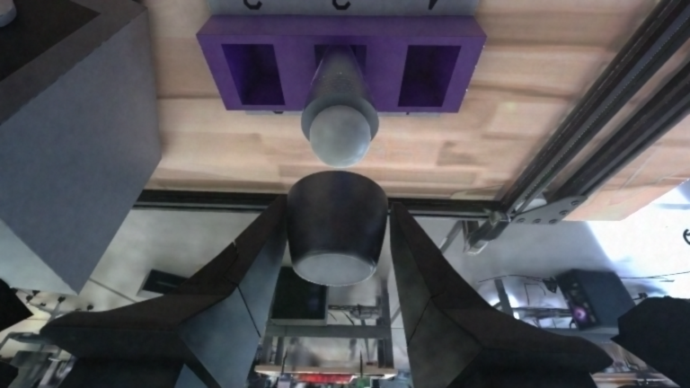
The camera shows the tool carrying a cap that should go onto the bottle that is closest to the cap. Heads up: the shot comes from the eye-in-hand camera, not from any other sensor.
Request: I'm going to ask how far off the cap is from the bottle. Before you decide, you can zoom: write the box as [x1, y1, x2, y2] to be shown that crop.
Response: [240, 150, 420, 330]
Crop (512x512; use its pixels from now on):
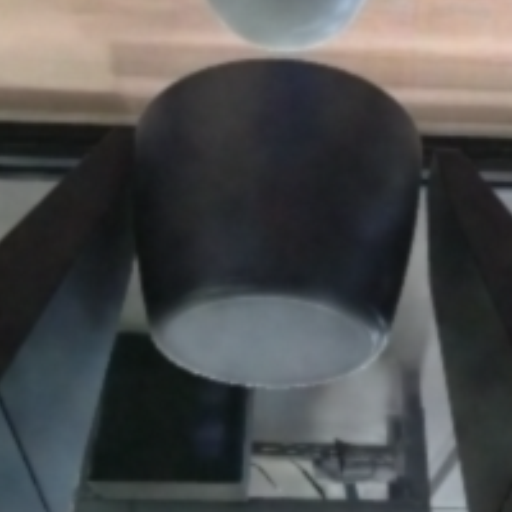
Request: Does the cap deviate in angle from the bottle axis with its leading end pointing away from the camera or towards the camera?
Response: away
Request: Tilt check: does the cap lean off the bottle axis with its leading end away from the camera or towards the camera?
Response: away
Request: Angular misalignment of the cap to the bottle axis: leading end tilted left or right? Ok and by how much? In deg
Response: 1 deg right
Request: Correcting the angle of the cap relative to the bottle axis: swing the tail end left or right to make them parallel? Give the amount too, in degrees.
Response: 1 deg right
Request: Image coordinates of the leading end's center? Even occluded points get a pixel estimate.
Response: [278, 158]
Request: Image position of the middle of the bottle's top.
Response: [283, 25]
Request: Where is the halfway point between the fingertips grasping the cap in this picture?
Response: [278, 168]
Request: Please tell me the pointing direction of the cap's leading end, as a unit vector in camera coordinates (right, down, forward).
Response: [0.03, -0.76, 0.65]
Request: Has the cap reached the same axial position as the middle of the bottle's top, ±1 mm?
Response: no
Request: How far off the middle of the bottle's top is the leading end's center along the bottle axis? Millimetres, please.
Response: 29.1 mm
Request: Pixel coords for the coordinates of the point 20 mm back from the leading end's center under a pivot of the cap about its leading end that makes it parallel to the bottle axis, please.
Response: [272, 273]
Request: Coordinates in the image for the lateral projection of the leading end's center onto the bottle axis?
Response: [277, 157]
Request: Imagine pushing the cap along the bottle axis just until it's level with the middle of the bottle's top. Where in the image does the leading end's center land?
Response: [284, 26]
